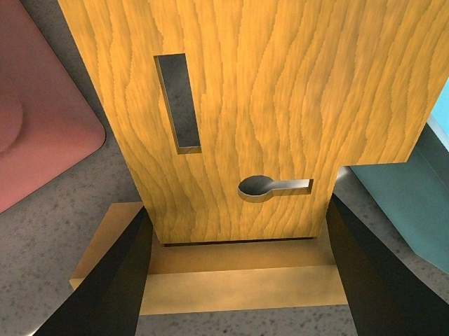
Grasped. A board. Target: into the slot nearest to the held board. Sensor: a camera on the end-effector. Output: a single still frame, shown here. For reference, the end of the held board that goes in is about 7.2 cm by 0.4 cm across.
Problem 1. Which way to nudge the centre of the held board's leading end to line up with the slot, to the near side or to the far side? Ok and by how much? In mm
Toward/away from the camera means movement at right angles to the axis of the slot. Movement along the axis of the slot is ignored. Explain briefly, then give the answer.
Leading end at (238, 236), slot at (238, 239)
Gap along the axis ≈ 3.9 mm
Pushed straight in, it lands at (238, 242)
Its miss has a component of 3.5 px to the near side
Scale that way ≈ 1.62 px/mm
Offset = 3.5 / 1.62 = 2.2 mm
Answer: 2.2 mm to the far side

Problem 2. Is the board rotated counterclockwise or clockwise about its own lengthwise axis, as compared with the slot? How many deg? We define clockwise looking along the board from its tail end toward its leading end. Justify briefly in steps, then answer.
Across its leading end, its midline runs from (161, 240) to (318, 233)
Matched to the slot, that would run from (161, 242) to (317, 230)
So it's rolled about 2° clockwise
Answer: 2° clockwise

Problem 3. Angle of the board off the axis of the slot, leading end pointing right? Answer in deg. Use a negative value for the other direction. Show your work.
Leading end at (238, 236)
50 mm back along its center line: (232, 148)
If it were straight, that would be at (236, 136)
The difference has a component of 3.7 px left
At about 2.92 px/mm, that's 3.7 / 2.92 = 1.3 mm
Its tail end leans asin(1.3 / 50) = 1° that way, so its leading end points right
Answer: 1

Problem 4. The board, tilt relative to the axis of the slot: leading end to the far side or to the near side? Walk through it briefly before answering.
If it were straight, the board would be seen about 44° from end-on
It's seen about 34° from end-on
Its tail end leans 44 - 34 = 10° to the near side, so its leading end points to the far side
Answer: far side
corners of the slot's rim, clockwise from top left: (162, 239), (314, 231), (317, 238), (160, 247)
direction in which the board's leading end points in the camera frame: [0.08, 0.76, 0.65]
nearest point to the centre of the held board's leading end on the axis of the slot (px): (238, 233)
